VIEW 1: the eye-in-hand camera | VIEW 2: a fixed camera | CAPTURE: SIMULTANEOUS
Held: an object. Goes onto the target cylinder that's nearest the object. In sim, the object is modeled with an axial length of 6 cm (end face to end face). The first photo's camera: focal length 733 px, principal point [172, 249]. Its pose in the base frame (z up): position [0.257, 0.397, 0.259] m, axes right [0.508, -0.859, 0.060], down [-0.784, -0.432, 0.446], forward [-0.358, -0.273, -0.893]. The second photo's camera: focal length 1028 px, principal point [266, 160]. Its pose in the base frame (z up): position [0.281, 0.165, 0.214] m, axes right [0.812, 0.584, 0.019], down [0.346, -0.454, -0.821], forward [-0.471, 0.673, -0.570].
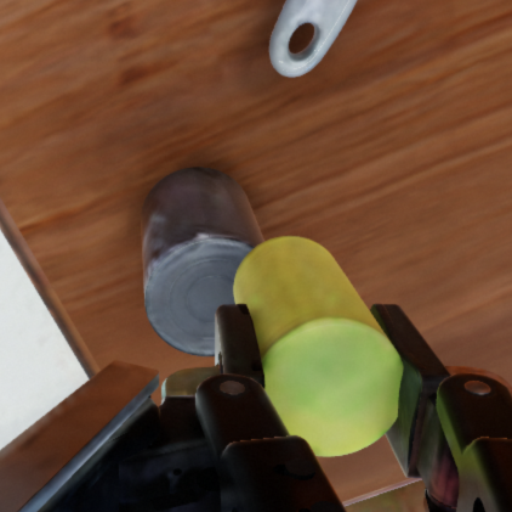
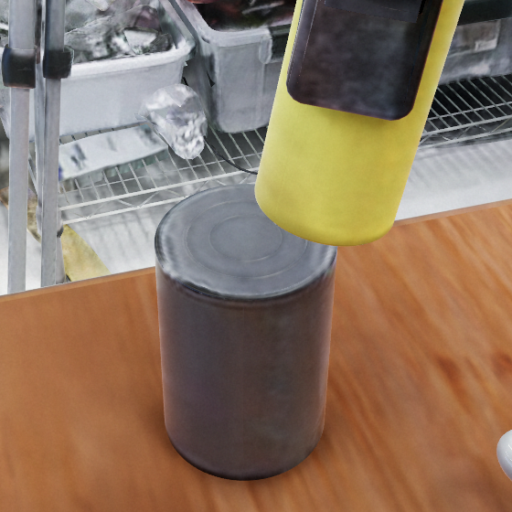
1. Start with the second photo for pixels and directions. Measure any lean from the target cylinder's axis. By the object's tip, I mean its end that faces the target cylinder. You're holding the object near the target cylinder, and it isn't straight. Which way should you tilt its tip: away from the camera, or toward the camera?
away
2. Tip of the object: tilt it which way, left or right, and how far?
10° to the right
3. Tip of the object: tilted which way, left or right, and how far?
10° to the left
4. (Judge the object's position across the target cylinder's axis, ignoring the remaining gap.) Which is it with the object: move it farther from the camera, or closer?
Move it farther from the camera, 18.1 mm.
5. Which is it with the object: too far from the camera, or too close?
Too close to the camera, 18.1 mm.
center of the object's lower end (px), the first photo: [287, 286]
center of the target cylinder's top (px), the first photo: [213, 300]
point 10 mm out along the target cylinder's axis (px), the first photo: [217, 317]
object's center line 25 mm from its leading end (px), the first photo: [302, 322]
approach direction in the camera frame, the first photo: [-0.06, -0.45, 0.89]
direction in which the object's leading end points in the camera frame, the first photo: [0.01, -0.29, 0.96]
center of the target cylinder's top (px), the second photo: [246, 236]
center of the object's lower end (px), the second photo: [324, 204]
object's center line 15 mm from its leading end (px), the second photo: [340, 143]
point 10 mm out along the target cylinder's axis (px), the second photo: [246, 202]
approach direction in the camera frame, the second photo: [-0.02, 0.82, 0.57]
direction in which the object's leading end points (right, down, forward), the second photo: [-0.19, 0.83, 0.52]
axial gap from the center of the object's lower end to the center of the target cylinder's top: 24.1 mm
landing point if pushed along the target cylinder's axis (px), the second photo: [318, 291]
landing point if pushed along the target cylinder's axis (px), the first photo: [271, 247]
